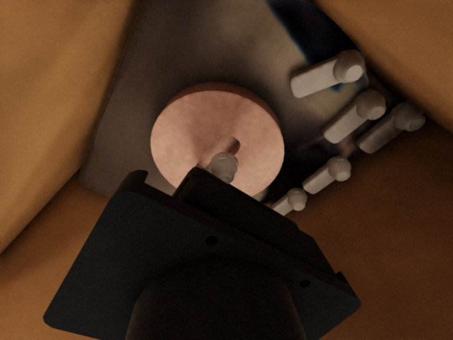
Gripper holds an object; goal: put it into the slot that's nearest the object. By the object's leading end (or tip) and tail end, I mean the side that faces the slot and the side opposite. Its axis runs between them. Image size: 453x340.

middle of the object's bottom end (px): (213, 171)
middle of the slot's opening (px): (216, 157)
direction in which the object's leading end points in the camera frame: [-0.03, -0.72, 0.69]
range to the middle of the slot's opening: 18.8 cm
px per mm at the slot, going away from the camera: 1.0
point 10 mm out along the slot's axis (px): (215, 164)
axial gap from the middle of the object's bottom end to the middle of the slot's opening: 19.2 mm
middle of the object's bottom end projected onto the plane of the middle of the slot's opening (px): (216, 157)
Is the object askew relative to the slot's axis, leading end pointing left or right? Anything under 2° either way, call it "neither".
left
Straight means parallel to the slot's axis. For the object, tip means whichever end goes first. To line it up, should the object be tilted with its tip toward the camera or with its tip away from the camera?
Tilt it 6° with its tip away from the camera.
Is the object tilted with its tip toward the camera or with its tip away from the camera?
It's tilted 6° with its tip toward the camera.
